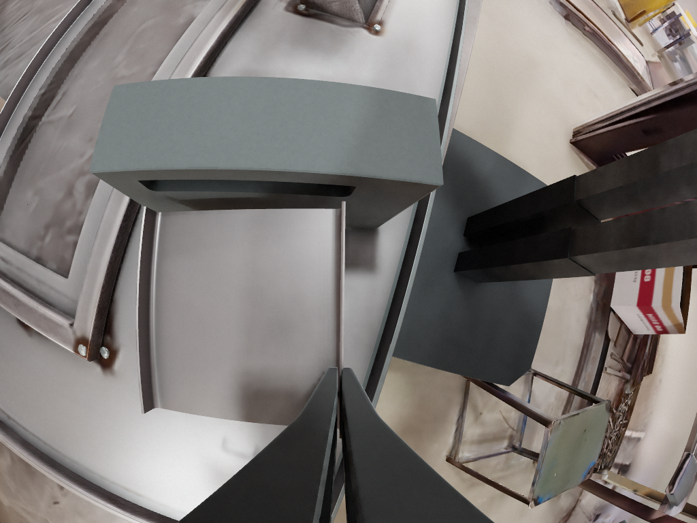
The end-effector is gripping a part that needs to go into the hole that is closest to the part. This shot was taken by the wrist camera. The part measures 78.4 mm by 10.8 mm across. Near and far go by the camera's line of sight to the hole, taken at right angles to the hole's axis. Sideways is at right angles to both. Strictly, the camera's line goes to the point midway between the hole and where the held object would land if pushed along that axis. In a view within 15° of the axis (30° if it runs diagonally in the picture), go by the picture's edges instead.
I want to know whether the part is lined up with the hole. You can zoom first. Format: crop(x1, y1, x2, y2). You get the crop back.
crop(100, 100, 450, 450)
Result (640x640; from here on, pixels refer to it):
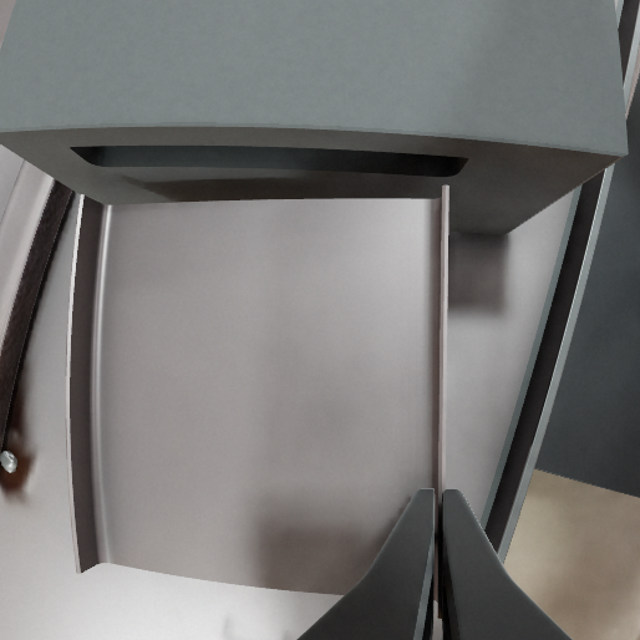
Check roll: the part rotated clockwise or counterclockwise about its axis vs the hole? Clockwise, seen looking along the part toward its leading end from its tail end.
counterclockwise
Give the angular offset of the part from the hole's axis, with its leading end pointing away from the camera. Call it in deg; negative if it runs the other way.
1
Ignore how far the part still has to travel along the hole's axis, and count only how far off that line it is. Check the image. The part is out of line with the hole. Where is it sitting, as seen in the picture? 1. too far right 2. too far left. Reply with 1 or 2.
2
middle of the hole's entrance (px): [263, 158]
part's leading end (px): [252, 194]
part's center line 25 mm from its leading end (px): [244, 319]
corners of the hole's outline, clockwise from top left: [68, 146], [469, 158], [455, 178], [94, 167]
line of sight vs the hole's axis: 72 deg
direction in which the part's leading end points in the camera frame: [0.01, -0.99, 0.11]
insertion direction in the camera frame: [0.02, -1.00, 0.09]
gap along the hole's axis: 8 mm
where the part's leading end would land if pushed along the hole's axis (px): [255, 158]
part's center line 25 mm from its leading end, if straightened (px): [244, 319]
